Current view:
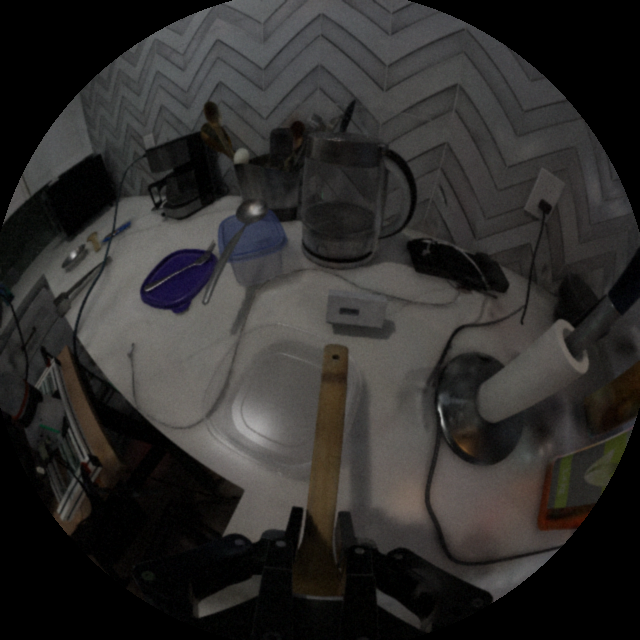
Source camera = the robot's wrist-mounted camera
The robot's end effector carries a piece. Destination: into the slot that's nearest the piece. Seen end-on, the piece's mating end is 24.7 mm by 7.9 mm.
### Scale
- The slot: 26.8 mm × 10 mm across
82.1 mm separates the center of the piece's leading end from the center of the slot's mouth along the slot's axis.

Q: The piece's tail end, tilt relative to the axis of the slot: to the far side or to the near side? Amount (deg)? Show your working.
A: If it were straight, the piece would be seen about 34° from end-on
It's seen about 46° from end-on
Its tail end leans 46 - 34 = 12° to the far side, so its leading end points to the near side
Answer: Far side, 12 degrees
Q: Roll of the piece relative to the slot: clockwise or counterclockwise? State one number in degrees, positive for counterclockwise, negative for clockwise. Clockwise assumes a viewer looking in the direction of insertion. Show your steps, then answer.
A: Across its leading end, its midline runs from [328, 345] to [344, 346]
Matched to the slot, that would run from [328, 345] to [344, 346]
So it's rolled about 0°
Answer: 0
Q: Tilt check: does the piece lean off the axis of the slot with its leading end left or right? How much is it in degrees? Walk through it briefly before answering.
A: Leading end at [336, 346]
50 mm back along its center line: [333, 385]
If it were straight, that would be at [333, 378]
The difference has a component of 0.6 px left
At about 1.14 px/mm, that's 0.6 / 1.14 = 0.5 mm
Its tail end leans asin(0.5 / 50) = 1° that way, so its leading end points right
Answer: Right, 1 degree
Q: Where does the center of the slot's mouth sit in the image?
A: [349, 311]
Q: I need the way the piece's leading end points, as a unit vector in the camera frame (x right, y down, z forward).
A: [0.11, -0.64, 0.76]
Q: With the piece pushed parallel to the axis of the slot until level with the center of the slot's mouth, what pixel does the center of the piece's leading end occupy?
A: [339, 312]
